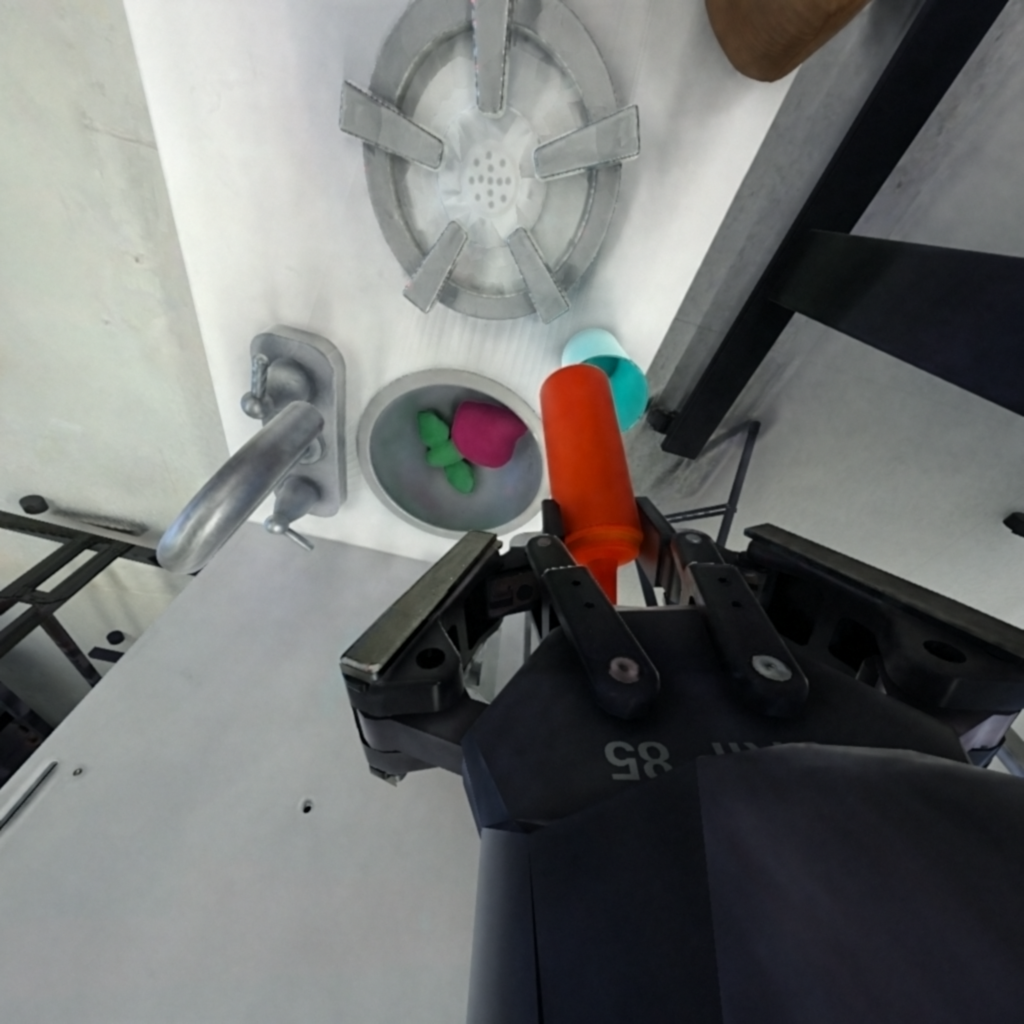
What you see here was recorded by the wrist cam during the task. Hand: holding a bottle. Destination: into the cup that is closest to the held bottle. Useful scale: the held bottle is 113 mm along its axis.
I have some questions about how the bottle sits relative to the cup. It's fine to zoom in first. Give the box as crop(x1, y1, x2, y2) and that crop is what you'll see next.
crop(370, 190, 870, 690)
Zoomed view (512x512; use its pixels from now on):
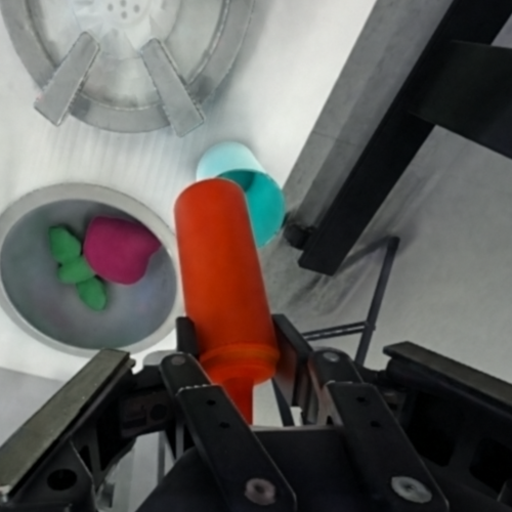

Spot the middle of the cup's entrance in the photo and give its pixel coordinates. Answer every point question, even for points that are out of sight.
(237, 215)

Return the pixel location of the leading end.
(209, 205)

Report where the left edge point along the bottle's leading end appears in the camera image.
(174, 214)

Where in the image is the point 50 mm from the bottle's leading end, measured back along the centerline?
(222, 288)

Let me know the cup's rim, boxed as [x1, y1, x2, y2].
[193, 171, 283, 254]

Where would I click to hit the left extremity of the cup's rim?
(194, 226)

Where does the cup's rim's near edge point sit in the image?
(229, 172)

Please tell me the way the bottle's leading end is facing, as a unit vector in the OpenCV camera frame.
[-0.04, -0.88, 0.48]

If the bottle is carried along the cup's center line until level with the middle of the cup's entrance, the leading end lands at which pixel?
(208, 198)

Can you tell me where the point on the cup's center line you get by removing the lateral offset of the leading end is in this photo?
(239, 223)

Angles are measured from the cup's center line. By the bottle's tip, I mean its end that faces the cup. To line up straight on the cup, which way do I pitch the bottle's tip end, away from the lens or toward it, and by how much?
Away from the lens, 22°

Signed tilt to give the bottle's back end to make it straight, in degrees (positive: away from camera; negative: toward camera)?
-22°

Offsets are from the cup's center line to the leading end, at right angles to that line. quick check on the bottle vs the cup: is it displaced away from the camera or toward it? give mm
toward the camera, 13.5 mm

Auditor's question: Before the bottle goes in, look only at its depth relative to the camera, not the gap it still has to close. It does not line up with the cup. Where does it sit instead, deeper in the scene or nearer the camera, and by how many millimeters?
Nearer the camera, 13.5 mm

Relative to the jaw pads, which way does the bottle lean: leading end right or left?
Left
